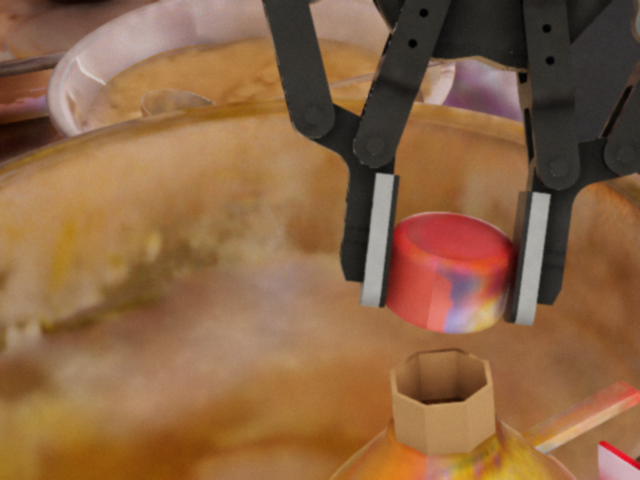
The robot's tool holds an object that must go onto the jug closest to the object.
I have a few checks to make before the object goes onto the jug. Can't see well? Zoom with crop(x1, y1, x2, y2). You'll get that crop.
crop(260, 150, 570, 460)
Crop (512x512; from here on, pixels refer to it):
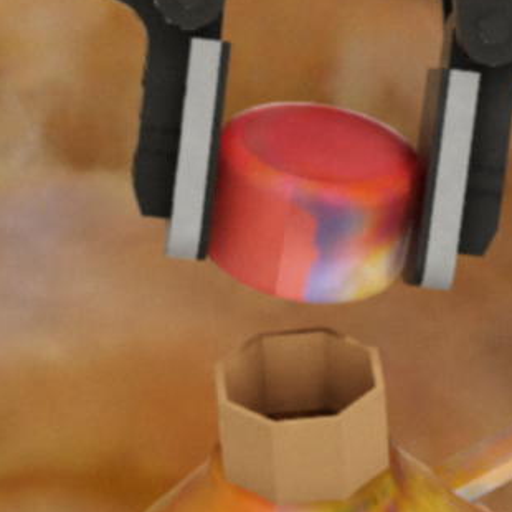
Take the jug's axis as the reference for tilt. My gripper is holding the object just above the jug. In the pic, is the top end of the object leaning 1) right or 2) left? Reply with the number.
1
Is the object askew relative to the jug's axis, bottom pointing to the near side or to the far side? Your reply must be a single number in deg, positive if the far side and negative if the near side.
-4
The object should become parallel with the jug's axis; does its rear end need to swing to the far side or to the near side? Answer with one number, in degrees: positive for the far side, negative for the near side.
-4
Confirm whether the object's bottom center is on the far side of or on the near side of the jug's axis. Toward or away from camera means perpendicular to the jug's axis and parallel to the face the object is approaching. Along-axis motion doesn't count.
far side
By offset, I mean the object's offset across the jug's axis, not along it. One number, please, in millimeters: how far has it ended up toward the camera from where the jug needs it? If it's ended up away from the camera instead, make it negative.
-23.9 mm
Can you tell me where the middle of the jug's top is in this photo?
(298, 375)
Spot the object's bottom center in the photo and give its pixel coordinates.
(301, 255)
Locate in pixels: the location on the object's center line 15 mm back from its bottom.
(314, 179)
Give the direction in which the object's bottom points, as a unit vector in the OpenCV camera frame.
[-0.12, 0.88, 0.46]
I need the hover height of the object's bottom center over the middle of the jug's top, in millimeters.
8.8
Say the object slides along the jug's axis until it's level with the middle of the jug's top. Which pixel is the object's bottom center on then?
(304, 296)
